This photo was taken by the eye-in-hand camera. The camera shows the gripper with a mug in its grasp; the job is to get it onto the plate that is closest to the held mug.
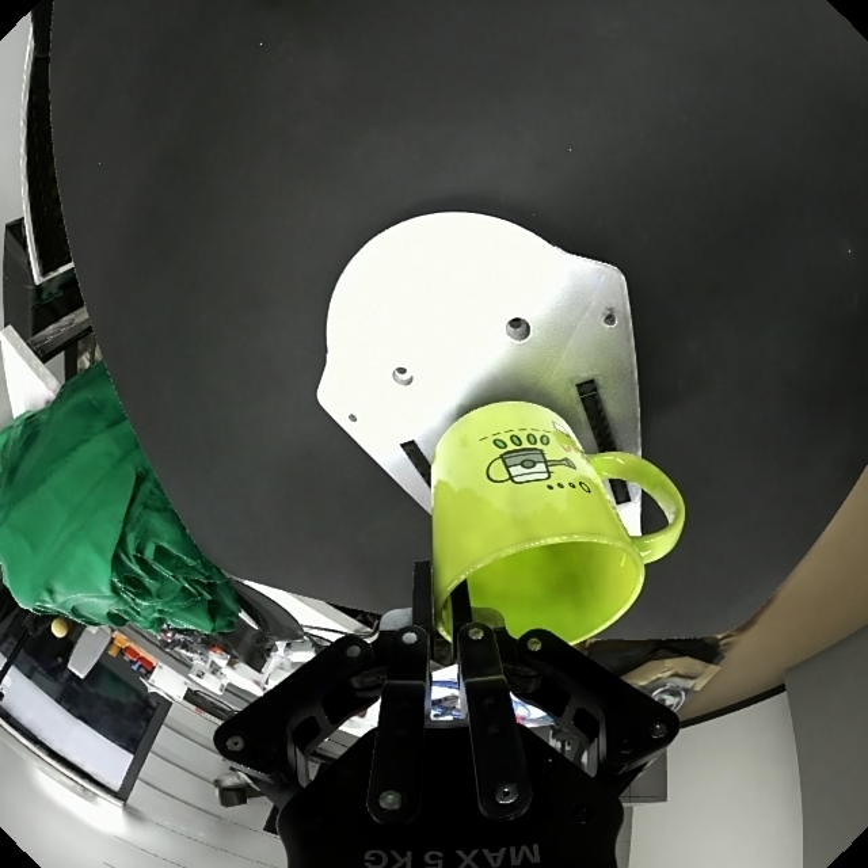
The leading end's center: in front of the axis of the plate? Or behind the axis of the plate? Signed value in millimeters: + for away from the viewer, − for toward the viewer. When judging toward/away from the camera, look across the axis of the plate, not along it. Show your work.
Leading end at (505,465), plate at (508,450)
Gap along the axis ≈ 15.6 mm
Pushed straight on, it lands at (506,448)
Its miss has a component of 2.1 px toward the viewer
Scale that way ≈ 1.33 px/mm
Offset = 2.1 / 1.33 = 1.6 mm
Final answer: -1.6

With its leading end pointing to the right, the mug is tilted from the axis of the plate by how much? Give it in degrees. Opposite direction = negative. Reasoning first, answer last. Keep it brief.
Leading end at (505,465)
50 mm back along its center line: (522,528)
If it were straight, that would be at (499,532)
The difference has a component of 23.2 px to the right
At about 2.11 px/mm, that's 23.2 / 2.11 = 11.0 mm
Its tail end leans asin(11.0 / 50) = 13° that way, so its leading end points to the left
Final answer: -13

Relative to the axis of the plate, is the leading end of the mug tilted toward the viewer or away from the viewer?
away
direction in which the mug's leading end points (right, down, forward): [-0.03, -0.53, 0.85]
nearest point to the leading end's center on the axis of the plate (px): (507,467)
